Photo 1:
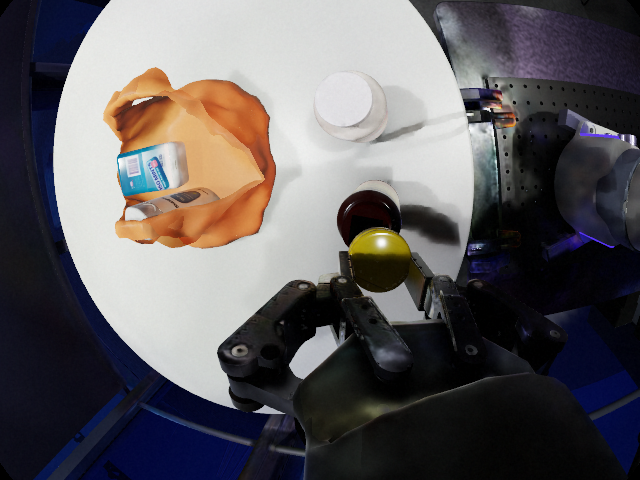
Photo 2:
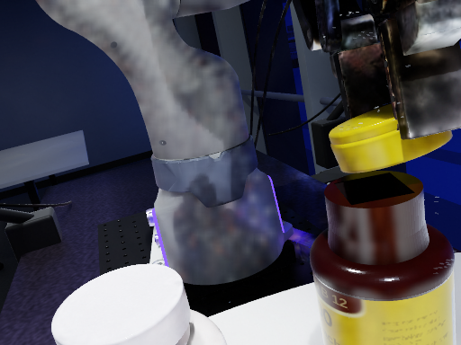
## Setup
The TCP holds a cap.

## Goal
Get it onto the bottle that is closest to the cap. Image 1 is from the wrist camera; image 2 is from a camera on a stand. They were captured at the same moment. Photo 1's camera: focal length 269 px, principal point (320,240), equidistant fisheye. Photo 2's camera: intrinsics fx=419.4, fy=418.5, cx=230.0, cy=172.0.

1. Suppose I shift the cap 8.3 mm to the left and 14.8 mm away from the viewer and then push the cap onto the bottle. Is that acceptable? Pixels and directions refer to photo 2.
No. That move goes the wrong way. Tilt the cap's rear end 13° to the right and 6° toward the viewer, pivoting on its leading end. Shift the cap 8.3 mm to the left and 14.8 mm toward the viewer. Then push it straight on.
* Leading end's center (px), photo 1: (377,257)
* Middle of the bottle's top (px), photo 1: (365,232)
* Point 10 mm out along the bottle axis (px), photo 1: (363,236)
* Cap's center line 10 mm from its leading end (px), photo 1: (379,260)
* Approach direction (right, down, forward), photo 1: [0.26, -0.32, 0.91]
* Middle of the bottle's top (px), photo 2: (371,187)
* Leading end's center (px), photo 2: (393,151)
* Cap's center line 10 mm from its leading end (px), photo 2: (384,126)
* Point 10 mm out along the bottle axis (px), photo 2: (369,161)
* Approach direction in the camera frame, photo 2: [0.19, 0.93, 0.32]
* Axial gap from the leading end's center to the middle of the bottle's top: 7.5 mm
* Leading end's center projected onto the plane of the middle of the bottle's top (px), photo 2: (395,170)
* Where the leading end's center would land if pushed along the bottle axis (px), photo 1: (378,252)
